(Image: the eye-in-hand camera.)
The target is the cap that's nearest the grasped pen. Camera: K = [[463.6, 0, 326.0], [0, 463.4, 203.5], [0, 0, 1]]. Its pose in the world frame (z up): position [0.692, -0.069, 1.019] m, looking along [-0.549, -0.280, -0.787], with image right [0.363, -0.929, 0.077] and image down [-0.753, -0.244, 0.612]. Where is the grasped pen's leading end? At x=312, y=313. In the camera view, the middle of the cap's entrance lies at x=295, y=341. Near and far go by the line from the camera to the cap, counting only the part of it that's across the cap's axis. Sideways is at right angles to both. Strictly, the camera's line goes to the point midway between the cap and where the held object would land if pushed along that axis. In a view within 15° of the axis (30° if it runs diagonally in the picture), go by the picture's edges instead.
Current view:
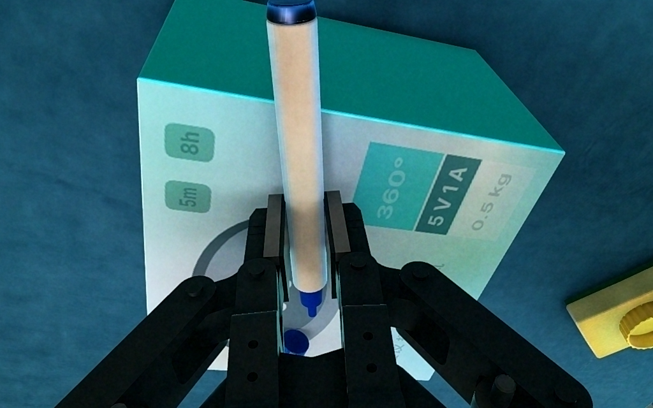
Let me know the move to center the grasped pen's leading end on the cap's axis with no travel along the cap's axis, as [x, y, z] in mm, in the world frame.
[0.0, 0.0, -2.0]
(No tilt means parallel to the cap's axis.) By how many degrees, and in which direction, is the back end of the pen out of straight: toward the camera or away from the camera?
9°, toward the camera
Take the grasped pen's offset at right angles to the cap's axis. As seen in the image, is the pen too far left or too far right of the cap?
Too far right
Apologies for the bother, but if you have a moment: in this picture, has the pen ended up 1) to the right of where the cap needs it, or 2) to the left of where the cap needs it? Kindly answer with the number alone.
1
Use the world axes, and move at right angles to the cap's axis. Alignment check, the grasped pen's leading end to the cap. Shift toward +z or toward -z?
-z
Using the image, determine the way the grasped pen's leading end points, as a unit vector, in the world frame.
[-0.92, -0.39, 0.02]
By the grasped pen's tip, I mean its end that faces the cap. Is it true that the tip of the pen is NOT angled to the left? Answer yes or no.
yes
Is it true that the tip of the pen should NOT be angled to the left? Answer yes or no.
no
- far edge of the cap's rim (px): x=300, y=332
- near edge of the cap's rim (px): x=290, y=350
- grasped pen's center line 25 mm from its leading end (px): x=309, y=275
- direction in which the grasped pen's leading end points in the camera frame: [0.03, 0.80, 0.60]
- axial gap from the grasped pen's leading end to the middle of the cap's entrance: 24.3 mm
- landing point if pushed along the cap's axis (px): x=295, y=344
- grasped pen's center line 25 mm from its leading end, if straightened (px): x=331, y=277
